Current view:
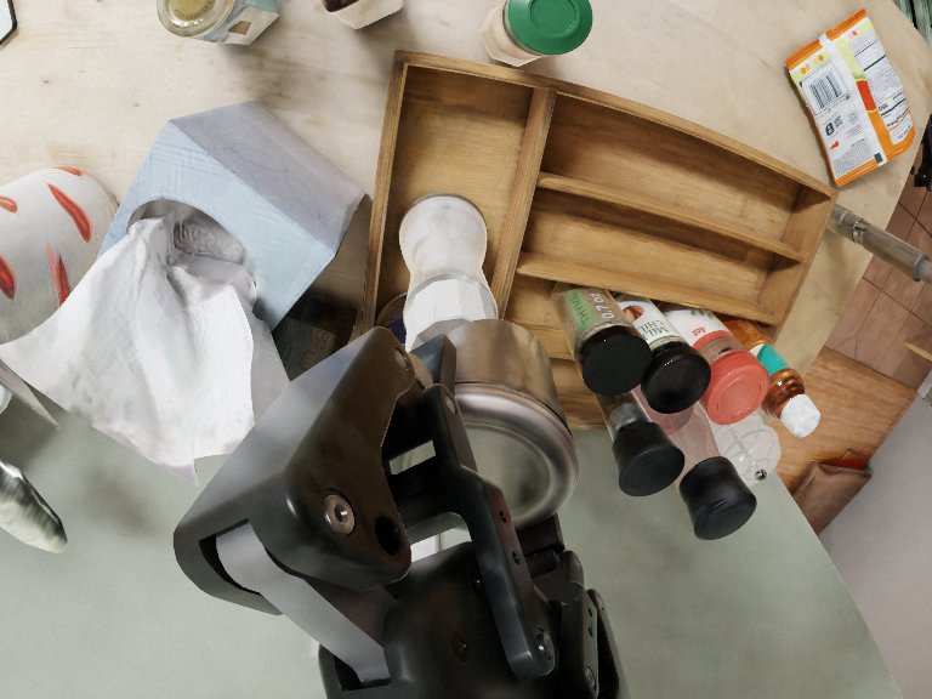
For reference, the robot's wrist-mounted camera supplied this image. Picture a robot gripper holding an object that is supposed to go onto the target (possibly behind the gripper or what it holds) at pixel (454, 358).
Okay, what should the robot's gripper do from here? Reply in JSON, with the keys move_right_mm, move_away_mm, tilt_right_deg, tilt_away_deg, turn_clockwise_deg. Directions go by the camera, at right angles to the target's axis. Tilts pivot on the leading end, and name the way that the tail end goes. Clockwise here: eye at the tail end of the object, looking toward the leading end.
{"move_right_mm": -15.1, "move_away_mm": -0.4, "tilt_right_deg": 11, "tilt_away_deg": 2, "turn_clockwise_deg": 0}
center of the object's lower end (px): (492, 369)
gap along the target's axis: 11.6 mm
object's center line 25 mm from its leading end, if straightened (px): (500, 407)
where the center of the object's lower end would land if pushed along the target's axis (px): (489, 354)
